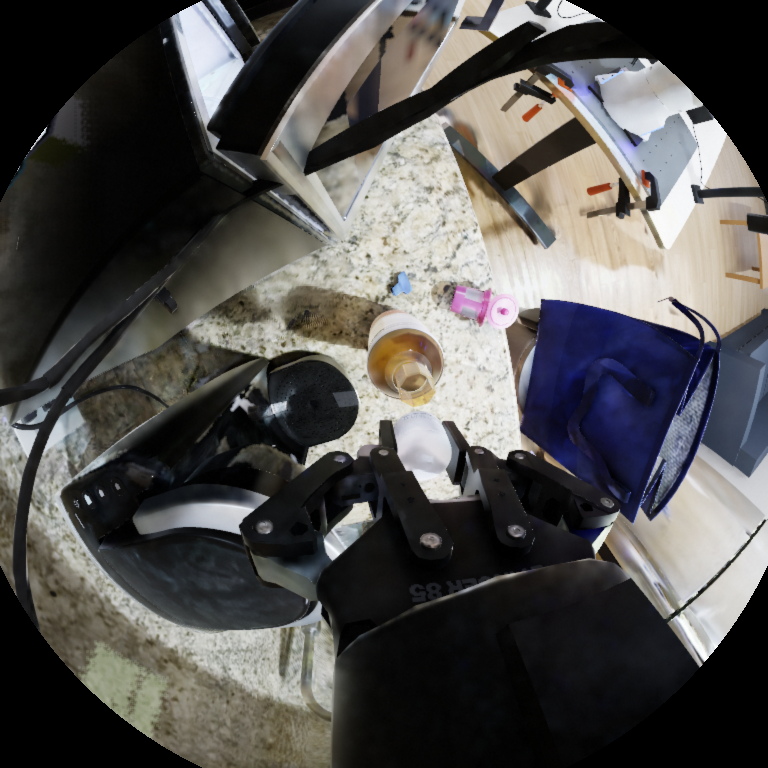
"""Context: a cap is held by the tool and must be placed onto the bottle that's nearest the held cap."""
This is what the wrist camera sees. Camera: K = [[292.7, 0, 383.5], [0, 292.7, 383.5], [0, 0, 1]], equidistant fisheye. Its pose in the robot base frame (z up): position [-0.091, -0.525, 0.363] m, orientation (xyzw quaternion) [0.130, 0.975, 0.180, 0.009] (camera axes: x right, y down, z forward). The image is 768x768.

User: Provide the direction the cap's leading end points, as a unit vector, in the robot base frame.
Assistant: [-0.02, 0.10, -0.99]
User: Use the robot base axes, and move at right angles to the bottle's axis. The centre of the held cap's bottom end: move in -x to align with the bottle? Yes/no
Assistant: Yes
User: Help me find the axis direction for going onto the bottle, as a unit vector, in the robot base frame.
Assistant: [0.00, 0.00, -1.00]
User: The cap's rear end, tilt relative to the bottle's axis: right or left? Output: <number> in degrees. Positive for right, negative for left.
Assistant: -1.0
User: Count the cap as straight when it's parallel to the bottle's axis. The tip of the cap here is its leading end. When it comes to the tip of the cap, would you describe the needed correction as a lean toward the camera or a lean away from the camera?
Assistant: Toward
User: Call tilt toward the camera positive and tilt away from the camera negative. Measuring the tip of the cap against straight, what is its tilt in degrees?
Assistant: -6.0°
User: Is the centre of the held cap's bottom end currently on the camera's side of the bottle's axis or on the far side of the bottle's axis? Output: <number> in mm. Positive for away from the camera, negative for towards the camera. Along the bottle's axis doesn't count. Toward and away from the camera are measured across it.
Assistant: 12.5
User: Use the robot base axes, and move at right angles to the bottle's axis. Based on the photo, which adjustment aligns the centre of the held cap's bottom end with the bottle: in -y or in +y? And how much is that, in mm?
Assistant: 12.8 mm -y
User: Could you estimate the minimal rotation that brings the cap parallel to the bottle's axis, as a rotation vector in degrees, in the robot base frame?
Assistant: [-6, -1, 0]
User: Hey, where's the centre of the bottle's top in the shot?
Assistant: [417, 389]
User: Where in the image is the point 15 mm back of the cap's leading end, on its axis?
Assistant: [420, 448]
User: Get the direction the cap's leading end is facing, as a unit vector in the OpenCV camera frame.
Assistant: [0.02, -0.26, 0.96]
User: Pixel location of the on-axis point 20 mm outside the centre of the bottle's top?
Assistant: [421, 402]
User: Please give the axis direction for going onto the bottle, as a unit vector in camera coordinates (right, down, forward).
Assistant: [-0.03, -0.35, 0.94]
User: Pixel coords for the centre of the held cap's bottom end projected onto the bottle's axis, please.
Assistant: [425, 413]
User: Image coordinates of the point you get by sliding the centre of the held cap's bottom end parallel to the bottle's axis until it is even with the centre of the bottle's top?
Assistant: [411, 409]
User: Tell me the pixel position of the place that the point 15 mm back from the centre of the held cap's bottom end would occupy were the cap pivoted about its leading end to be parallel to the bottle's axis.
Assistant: [421, 450]
